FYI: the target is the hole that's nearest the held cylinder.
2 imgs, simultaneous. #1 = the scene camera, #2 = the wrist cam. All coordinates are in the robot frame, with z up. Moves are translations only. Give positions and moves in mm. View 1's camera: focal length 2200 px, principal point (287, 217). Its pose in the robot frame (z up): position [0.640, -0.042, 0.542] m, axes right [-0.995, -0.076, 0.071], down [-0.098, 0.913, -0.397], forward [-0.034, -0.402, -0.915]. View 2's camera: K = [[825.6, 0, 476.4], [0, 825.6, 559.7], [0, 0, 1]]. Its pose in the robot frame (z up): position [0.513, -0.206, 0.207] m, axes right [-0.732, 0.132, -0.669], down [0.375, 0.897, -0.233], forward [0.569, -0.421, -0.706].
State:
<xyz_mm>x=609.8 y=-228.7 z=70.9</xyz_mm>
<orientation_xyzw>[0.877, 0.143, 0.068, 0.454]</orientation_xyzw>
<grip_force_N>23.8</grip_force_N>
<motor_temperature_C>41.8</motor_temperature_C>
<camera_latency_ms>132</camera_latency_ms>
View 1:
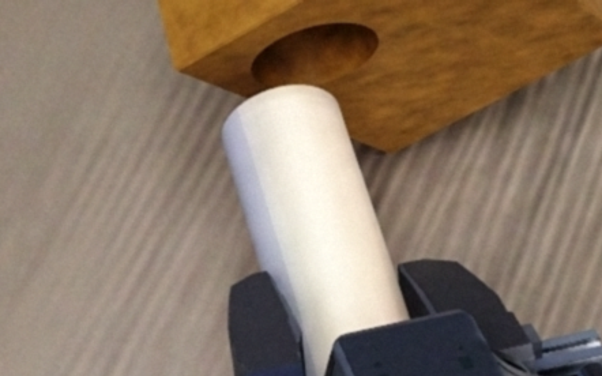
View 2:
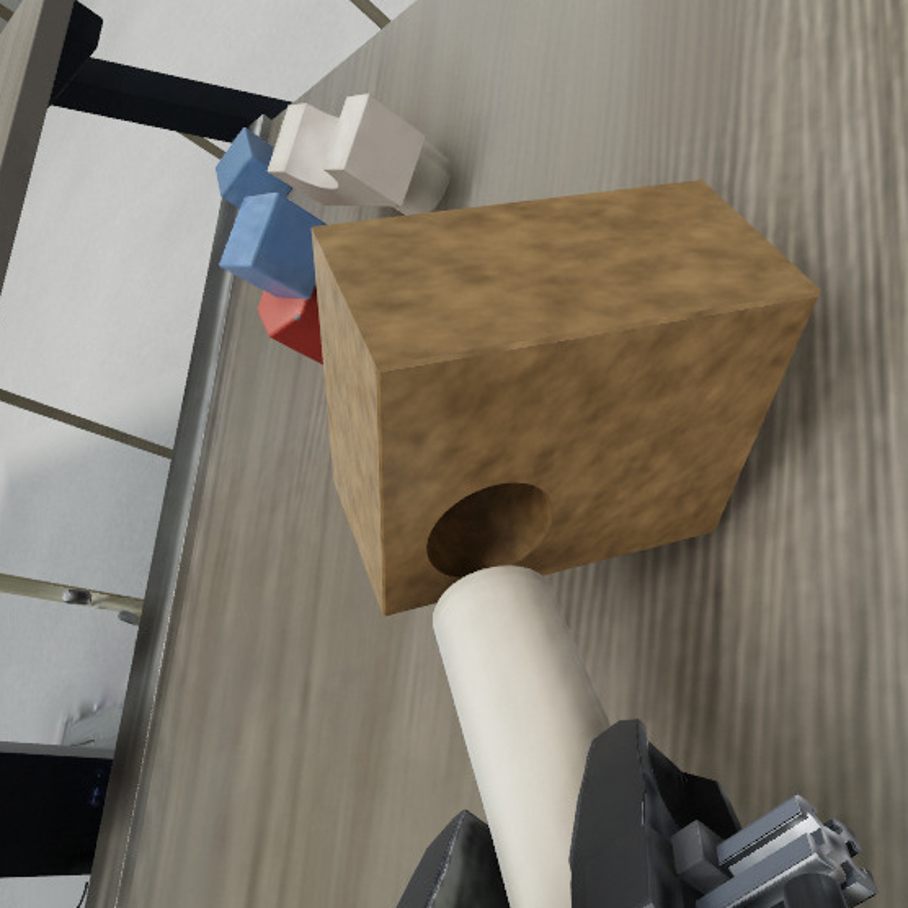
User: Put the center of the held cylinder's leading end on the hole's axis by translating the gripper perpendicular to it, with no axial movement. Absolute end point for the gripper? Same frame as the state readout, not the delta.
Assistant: x=598.8 y=-232.3 z=76.1
